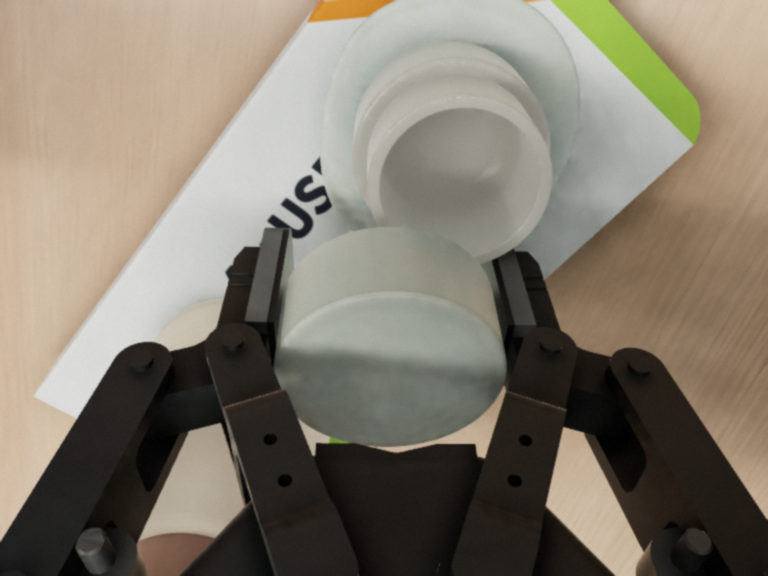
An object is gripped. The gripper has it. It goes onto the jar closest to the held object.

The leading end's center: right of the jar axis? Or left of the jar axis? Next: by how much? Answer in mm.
21.5 mm left
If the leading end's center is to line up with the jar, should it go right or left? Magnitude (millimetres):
21.5 mm right
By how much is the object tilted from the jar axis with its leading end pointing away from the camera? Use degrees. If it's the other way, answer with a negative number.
-10
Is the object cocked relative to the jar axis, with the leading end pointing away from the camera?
No
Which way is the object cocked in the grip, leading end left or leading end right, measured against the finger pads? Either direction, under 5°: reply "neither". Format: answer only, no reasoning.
neither
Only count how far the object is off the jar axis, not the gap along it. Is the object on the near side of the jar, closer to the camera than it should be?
No
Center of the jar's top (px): (459, 187)
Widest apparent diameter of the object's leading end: 211 px
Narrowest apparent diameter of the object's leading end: 152 px
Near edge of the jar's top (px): (450, 95)
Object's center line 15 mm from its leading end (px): (389, 354)
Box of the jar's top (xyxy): [367, 95, 553, 267]
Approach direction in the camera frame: [-0.02, -0.52, 0.85]
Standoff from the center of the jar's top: 5.5 mm
